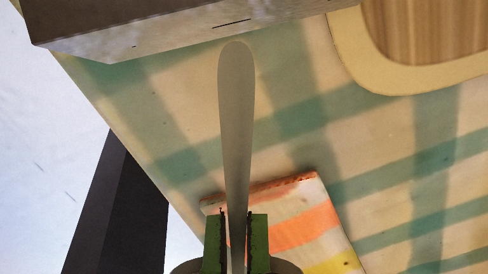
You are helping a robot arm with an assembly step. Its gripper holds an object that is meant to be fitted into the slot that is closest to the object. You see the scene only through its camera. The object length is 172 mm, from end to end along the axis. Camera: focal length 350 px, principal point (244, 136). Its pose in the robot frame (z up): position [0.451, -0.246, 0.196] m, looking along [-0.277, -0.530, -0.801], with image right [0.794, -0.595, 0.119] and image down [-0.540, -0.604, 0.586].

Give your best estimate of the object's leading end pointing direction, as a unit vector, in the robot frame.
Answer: [0.58, 0.71, -0.40]
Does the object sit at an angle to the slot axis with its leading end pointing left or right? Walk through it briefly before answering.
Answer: Leading end at (235, 41)
50 mm back along its center line: (237, 161)
If it were straight, that would be at (263, 161)
The difference has a component of 26.2 px left
At about 2.37 px/mm, that's 26.2 / 2.37 = 11.1 mm
Its tail end leans asin(11.1 / 50) = 13° that way, so its leading end points right
=> Right
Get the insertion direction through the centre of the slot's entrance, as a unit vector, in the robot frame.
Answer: [0.37, 0.78, -0.50]
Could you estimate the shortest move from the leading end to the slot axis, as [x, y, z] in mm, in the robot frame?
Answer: [-0.7, -1.1, -2.3]
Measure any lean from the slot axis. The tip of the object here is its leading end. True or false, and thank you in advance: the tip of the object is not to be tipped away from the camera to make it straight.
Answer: False
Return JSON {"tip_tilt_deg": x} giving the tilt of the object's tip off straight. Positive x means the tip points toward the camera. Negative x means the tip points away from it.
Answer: {"tip_tilt_deg": 6}
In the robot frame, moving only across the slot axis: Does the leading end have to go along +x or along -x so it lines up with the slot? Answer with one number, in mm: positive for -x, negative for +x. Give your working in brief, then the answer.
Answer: Move right ≈ -0.1 mm, along [0.91, -0.42, 0.02]
Move to the far side ≈ 2.6 mm, along [-0.20, -0.46, -0.86]
x: -0.1 × 0.91 + 2.6 × -0.2 = -0.6 mm
=> 0.6
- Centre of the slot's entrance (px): (231, 23)
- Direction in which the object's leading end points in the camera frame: [-0.01, -0.98, -0.21]
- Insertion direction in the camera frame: [-0.23, -0.97, -0.11]
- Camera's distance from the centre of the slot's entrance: 14.9 cm
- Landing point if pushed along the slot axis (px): (231, 22)
